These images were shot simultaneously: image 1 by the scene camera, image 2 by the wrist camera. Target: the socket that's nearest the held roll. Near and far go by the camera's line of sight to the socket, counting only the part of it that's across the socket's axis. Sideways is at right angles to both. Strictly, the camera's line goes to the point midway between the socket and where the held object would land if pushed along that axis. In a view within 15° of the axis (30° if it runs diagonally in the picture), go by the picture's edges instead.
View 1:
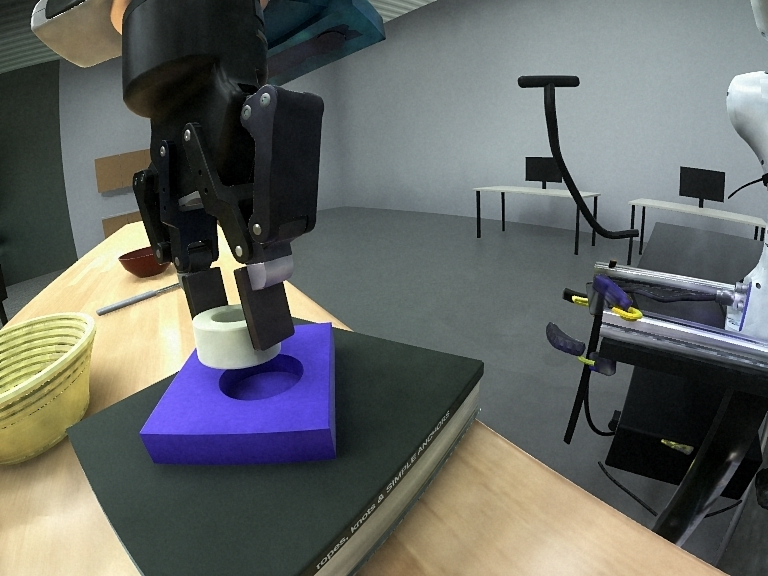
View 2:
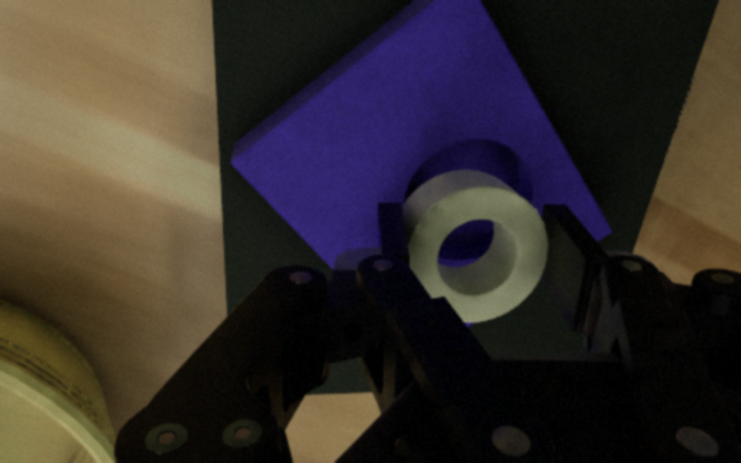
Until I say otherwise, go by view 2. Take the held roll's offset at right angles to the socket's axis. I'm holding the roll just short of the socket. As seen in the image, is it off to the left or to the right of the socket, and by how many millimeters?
To the left, 9 mm

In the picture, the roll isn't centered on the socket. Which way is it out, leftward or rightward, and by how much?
Leftward, 9 mm

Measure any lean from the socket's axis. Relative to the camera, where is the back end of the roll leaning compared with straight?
Toward the camera

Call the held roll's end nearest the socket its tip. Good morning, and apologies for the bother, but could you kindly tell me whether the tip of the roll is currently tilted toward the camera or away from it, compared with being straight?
Away
